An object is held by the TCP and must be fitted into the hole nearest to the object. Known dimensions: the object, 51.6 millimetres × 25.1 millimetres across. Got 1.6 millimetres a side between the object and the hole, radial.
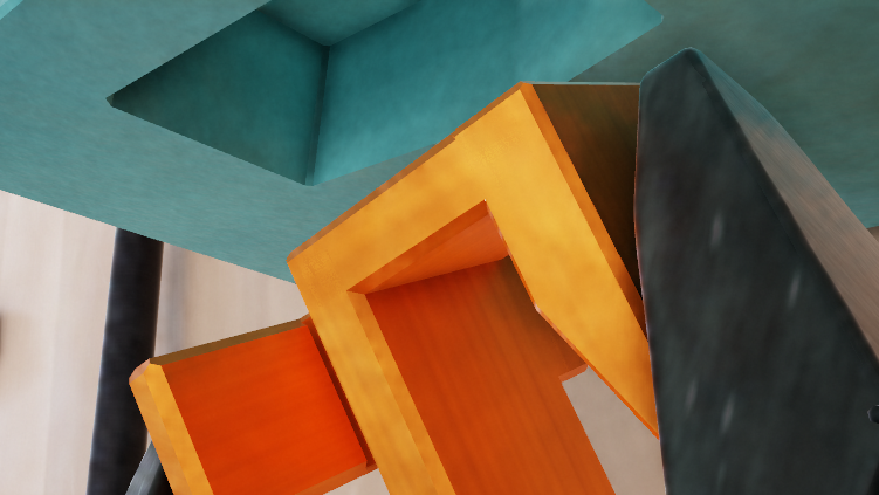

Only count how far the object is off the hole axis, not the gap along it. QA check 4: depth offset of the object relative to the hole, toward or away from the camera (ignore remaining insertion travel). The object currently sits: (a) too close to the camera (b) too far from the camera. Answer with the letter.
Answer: a
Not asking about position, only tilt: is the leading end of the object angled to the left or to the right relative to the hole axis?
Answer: left
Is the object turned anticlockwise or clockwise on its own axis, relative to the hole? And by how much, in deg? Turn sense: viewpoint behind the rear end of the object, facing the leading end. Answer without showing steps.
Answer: 2° clockwise
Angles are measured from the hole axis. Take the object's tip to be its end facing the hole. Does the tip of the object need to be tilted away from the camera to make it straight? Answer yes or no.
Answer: yes
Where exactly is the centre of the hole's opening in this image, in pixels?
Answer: (370, 78)
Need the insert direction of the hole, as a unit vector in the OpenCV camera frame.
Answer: [0.08, -0.95, 0.31]
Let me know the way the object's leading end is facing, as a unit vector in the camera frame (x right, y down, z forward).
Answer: [-0.42, -0.89, 0.17]
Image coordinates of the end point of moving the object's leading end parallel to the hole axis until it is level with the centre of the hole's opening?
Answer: (399, 67)
